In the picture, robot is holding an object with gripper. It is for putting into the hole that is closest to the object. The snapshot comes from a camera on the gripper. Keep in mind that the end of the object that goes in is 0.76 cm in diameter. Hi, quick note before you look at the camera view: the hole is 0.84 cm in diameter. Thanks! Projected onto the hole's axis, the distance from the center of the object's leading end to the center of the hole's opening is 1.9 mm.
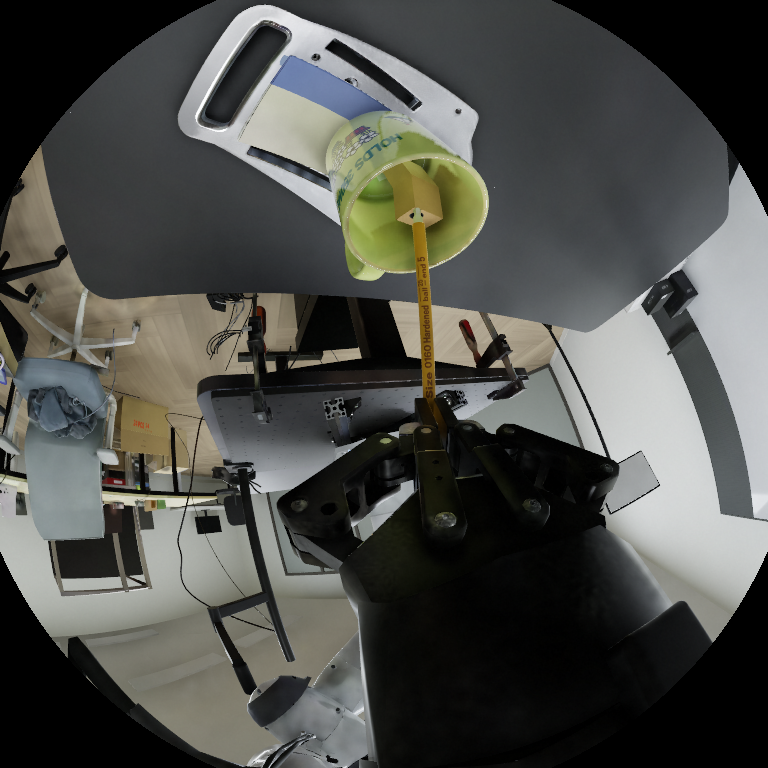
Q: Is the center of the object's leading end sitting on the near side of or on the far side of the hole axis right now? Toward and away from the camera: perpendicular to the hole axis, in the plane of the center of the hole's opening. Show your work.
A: Leading end at (416, 208), hole at (416, 215)
Gap along the axis ≈ 1.9 mm
Pushed straight in, it lands at (416, 206)
Its miss has a component of 9.3 px to the near side
Scale that way ≈ 0.8 px/mm
Offset = 9.3 / 0.8 = 11.6 mm
Answer: near side

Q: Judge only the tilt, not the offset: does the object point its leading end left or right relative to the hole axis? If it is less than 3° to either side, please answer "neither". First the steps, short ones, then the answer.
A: Leading end at (416, 208)
50 mm back along its center line: (423, 283)
If it were straight, that would be at (424, 281)
The difference has a component of 0.6 px left
At about 1.73 px/mm, that's 0.6 / 1.73 = 0.3 mm
Its rear end leans asin(0.3 / 50) = 0° that way
Answer: neither

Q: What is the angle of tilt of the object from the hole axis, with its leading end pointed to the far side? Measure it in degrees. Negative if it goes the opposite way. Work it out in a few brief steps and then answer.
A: Leading end at (416, 208)
50 mm back along its center line: (423, 283)
If it were straight, that would be at (424, 281)
The difference has a component of 2.7 px to the far side
At about 0.54 px/mm, that's 2.7 / 0.54 = 5.0 mm
Its rear end leans asin(5.0 / 50) = 6° that way, so its leading end points to the near side
Answer: -6

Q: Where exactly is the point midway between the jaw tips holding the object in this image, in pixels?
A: (429, 412)

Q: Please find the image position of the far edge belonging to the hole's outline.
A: (416, 218)

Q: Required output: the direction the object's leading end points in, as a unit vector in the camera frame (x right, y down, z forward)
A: [-0.06, -0.99, -0.12]

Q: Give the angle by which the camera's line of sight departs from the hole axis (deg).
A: 58°

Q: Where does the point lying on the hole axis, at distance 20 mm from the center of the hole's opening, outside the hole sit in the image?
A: (419, 241)

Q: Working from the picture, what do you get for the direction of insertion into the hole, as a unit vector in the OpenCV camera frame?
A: [-0.05, -1.00, -0.02]
